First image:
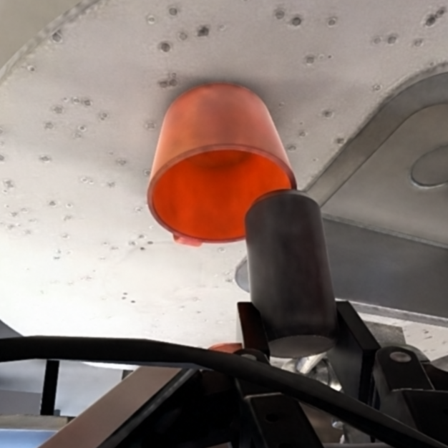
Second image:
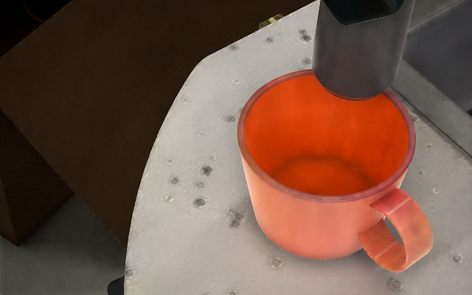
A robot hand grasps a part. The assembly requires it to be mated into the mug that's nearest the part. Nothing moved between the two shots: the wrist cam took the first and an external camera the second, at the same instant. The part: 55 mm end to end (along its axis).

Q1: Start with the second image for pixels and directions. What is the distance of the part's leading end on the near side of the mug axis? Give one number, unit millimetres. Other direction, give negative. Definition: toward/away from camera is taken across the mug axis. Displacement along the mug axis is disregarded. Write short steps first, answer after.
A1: The second image: leading end at (352, 73), mug at (326, 130)
The first image: leading end at (281, 208), mug at (222, 201)
Let g be the gap along the axis, d the offset away from the second image's camera, and s the offset to the right in the second image
s ≈ 6.3 mm
In the second image it looks 19.4 mm out along the axis: 0.67 g + 0.74 d - 0.01 s = 19.4
In the first image it looks 4.2 mm out along the axis: 0.77 g - 0.2 d + 0.6 s = 4.2
Solving: g = 6.0 mm, d = 20.9 mm
So: -20.9
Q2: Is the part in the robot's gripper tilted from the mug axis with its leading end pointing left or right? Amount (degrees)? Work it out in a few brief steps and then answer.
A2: Leading end at (352, 73)
20 mm back along its center line: (361, 30)
If it were straight, that would be at (357, 28)
The difference has a component of 3.6 px right
At about 3.2 px/mm, that's 3.6 / 3.2 = 1.1 mm
Its back end leans asin(1.1 / 20) = 3° that way, so its leading end points left
So: 3° left
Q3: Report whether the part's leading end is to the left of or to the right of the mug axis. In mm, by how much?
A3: 6.3 mm right
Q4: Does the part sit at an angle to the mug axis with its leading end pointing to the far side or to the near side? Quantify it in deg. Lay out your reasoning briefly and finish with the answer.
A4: If it were straight, the part would be seen about 45° from end-on
It's seen about 43° from end-on
Its back end leans 45 - 43 = 2° to the near side, so its leading end points to the far side
So: 2° to the far side
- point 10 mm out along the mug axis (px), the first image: (223, 222)
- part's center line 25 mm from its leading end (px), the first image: (288, 267)
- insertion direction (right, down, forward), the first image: [-0.04, -0.88, 0.48]
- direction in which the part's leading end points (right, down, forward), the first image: [-0.03, -0.91, 0.42]
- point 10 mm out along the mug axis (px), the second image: (328, 109)
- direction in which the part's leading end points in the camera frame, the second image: [-0.06, 0.62, 0.78]
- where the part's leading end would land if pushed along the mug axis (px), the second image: (350, 86)
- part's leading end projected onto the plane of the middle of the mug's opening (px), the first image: (279, 195)
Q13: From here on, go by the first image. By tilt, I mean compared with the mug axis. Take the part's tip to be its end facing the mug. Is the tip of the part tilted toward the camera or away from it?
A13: toward
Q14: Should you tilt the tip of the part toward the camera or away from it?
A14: away
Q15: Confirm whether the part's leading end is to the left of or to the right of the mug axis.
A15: right
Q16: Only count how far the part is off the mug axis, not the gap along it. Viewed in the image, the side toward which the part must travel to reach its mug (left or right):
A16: Left
